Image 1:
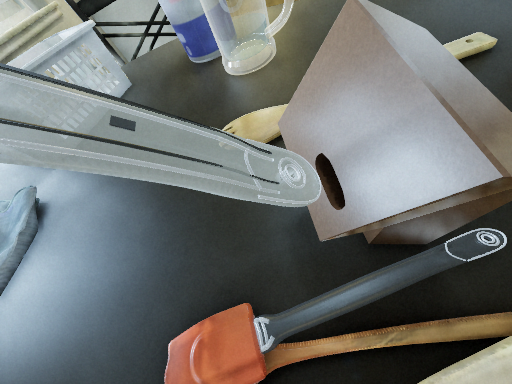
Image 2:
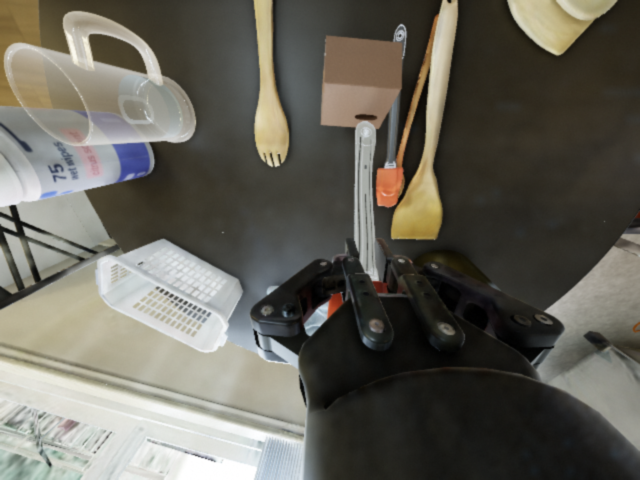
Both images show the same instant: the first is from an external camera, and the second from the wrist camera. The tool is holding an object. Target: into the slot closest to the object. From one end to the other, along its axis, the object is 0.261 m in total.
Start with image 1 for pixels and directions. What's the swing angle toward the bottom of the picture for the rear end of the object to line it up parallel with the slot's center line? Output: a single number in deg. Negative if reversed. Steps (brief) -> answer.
Leading end at (316, 181)
50 mm back along its center line: (191, 157)
If it were straight, that would be at (185, 189)
The difference has a component of 28.9 px toward the top of the picture
At about 3.61 px/mm, that's 28.9 / 3.61 = 8.0 mm
Its rear end leans asin(8.0 / 50) = 9° that way, so its leading end points toward the bottom of the picture
Final answer: 9
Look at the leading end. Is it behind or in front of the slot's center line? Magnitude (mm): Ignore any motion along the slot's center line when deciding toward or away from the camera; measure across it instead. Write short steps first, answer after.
Image 1: leading end at (316, 181), slot at (329, 180)
Image 2: leading end at (365, 122), slot at (366, 117)
Let g be the gap along the axis, d the offset away from image 1's camera, and s the offset downward in image 1
s ≈ 0.1 mm
In image 1 it looks 4.8 mm out along the axis: 0.71 g + 0.7 d = 4.8
In image 2 it looks -0.6 mm across the axis (right is positive): -0.67 d + 0.74 s = -0.6
Solving: g = 5.8 mm, d = 1.0 mm
Final answer: behind, 1.0 mm
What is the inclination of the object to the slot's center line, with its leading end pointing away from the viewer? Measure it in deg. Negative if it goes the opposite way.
11
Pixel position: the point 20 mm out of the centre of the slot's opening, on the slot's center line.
(288, 182)
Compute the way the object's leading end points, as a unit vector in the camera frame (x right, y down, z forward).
[0.82, 0.09, 0.56]
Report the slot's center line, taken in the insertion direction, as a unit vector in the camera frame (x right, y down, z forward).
[0.92, -0.07, 0.39]
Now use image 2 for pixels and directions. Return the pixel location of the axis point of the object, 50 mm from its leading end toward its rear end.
(364, 159)
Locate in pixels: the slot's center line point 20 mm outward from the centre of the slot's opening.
(365, 134)
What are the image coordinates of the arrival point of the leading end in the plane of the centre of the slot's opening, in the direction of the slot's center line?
(365, 117)
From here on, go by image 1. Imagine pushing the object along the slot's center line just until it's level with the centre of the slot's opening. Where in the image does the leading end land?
(327, 180)
